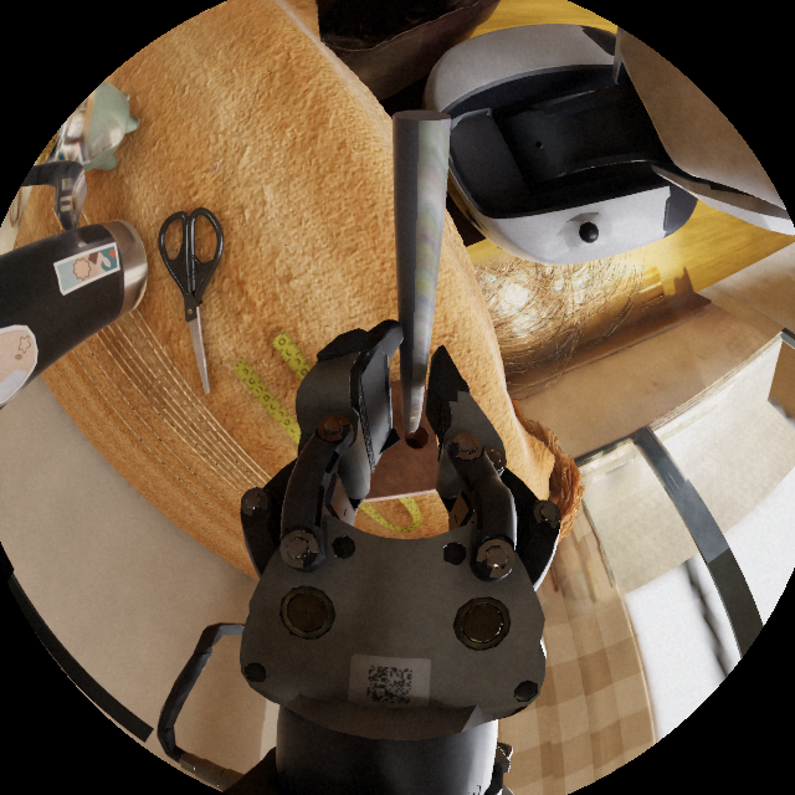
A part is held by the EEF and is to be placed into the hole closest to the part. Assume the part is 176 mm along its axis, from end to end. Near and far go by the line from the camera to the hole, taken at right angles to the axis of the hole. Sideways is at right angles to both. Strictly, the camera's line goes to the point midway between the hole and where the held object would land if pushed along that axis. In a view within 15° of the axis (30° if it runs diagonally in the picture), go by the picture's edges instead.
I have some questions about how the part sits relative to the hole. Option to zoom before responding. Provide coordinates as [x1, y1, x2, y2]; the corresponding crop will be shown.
[320, 360, 450, 490]
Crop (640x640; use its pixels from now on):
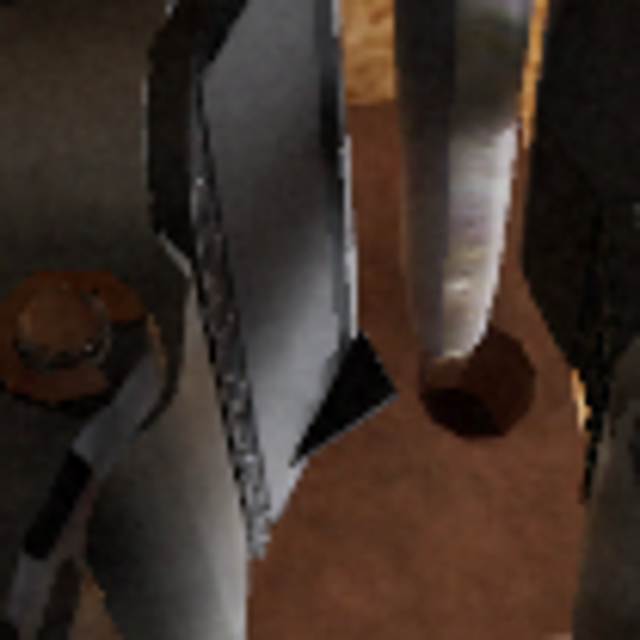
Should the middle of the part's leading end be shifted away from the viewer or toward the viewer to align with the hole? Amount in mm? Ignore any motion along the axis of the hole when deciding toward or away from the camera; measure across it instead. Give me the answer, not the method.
toward, 6 mm
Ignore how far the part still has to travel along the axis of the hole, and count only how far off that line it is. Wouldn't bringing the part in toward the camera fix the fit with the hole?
Yes
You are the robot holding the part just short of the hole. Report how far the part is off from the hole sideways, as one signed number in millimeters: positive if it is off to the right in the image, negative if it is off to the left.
-6 mm
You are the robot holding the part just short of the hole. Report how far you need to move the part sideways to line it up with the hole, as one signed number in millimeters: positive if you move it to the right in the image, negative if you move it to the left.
+6 mm
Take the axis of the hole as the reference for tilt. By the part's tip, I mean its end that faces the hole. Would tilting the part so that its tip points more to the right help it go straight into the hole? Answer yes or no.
no
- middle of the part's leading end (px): x=448, y=323
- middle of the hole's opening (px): x=476, y=380
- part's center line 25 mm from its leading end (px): x=451, y=257
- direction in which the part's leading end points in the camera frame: [0.03, 0.40, 0.92]
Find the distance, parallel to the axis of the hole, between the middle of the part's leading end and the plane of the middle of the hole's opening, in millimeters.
Can't tell exactly from this far: roughly 0 to 7 mm. A closer look would help.
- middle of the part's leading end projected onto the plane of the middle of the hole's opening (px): x=447, y=325
